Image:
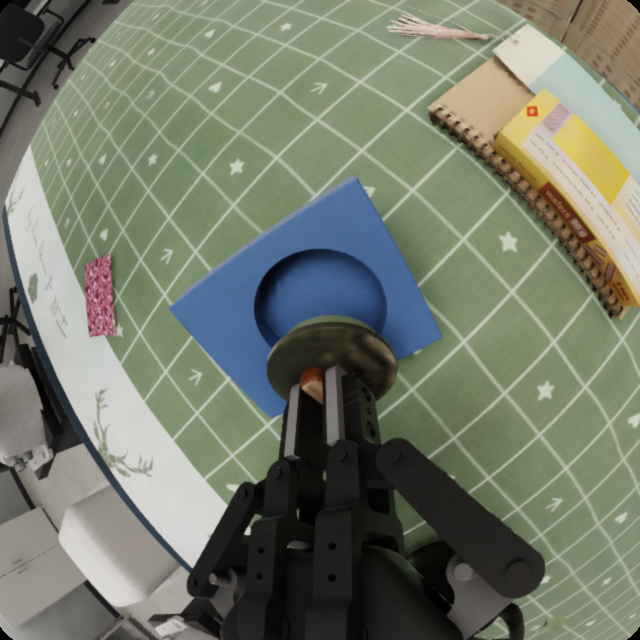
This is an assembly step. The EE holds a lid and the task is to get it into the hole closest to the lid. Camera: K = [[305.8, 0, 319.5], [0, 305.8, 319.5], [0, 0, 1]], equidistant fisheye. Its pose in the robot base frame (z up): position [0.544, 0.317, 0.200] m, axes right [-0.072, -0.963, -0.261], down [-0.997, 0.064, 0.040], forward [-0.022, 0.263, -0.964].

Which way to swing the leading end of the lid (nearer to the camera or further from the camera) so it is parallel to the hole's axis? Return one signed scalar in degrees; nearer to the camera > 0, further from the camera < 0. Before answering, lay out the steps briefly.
Leading end at [331, 355]
10 mm back along its center line: [332, 370]
If it were straight, that would be at [332, 367]
The difference has a component of 3.0 px further from the camera
At about 1.73 px/mm, that's 3.0 / 1.73 = 1.7 mm
Its tail end leans asin(1.7 / 10) = 10° that way, so its leading end points nearer to the camera
=> -10

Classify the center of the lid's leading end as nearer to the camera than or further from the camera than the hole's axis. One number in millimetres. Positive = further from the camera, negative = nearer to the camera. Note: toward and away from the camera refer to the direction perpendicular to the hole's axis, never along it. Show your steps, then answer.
Leading end at [331, 355], hole at [320, 314]
Gap along the axis ≈ 7.3 mm
Pushed straight in, it lands at [331, 346]
Its miss has a component of 32.5 px further from the camera
Scale that way ≈ 1.78 px/mm
Offset = 32.5 / 1.78 = 18.3 mm
=> 18.3

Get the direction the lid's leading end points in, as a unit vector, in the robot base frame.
[0.61, 0.15, -0.78]

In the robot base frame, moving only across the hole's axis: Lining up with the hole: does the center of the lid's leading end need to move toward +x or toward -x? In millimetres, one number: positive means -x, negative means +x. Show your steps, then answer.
Move to the right ≈ -5.6 mm, along [-0.08, -0.97, -0.24]
Move further from the camera ≈ -18.2 mm, along [-0.89, 0.18, -0.43]
x: -5.6 × -0.08 + -18.2 × -0.89 = 16.6 mm
=> -16.6

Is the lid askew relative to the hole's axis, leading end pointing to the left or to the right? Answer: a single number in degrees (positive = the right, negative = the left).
0
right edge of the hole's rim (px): [386, 314]
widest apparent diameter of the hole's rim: 133 px
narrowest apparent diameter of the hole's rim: 118 px
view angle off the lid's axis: 45 degrees
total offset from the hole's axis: 19.1 mm
